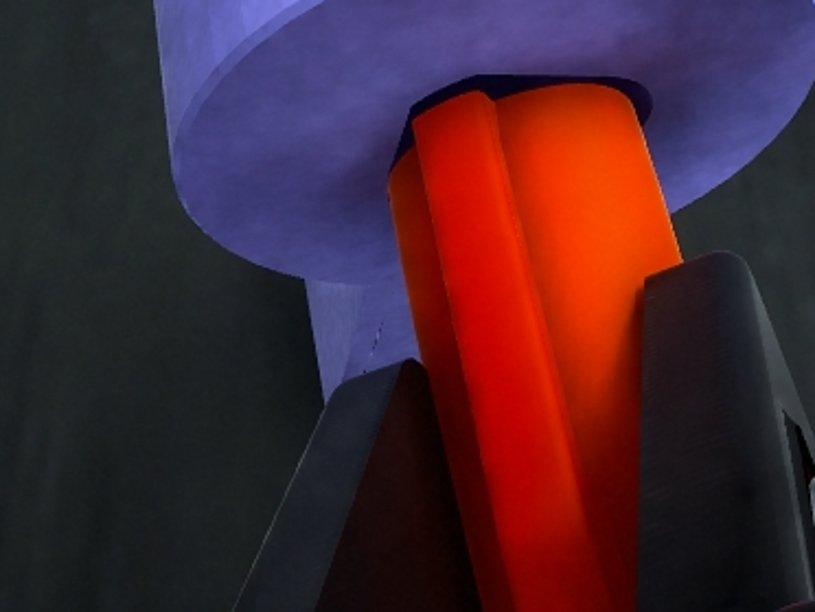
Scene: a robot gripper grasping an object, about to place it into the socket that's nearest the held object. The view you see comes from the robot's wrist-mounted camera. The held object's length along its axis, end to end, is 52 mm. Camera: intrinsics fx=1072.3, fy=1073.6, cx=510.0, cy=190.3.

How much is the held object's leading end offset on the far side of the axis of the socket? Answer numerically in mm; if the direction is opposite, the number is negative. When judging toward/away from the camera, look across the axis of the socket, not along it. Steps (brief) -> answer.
Leading end at [503, 147], socket at [511, 147]
Gap along the axis ≈ 0.7 mm
Pushed straight in, it lands at [502, 140]
Its miss has a component of 9.3 px towards the camera
Scale that way ≈ 5.63 px/mm
Offset = 9.3 / 5.63 = 1.7 mm
Final answer: -1.7
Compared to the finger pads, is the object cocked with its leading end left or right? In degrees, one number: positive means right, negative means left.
-1
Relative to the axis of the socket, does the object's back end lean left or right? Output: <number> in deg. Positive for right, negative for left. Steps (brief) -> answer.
Leading end at [503, 147]
30 mm back along its center line: [591, 498]
If it were straight, that would be at [598, 499]
The difference has a component of 6.8 px left
At about 13.9 px/mm, that's 6.8 / 13.9 = 0.5 mm
Its back end leans asin(0.5 / 30) = 1° that way, so its leading end points right
Final answer: -1
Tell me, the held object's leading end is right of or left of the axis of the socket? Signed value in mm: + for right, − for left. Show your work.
Leading end at [503, 147], socket at [511, 147]
Gap along the axis ≈ 0.7 mm
Pushed straight in, it lands at [502, 140]
Its miss has a component of 7.5 px left
Scale that way ≈ 11.67 px/mm
Offset = 7.5 / 11.67 = 0.6 mm
Final answer: -0.6
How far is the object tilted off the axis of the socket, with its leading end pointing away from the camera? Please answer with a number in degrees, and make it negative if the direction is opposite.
2
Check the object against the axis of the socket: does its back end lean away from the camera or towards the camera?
towards
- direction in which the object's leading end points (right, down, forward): [-0.21, -0.86, 0.47]
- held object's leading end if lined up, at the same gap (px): [513, 154]
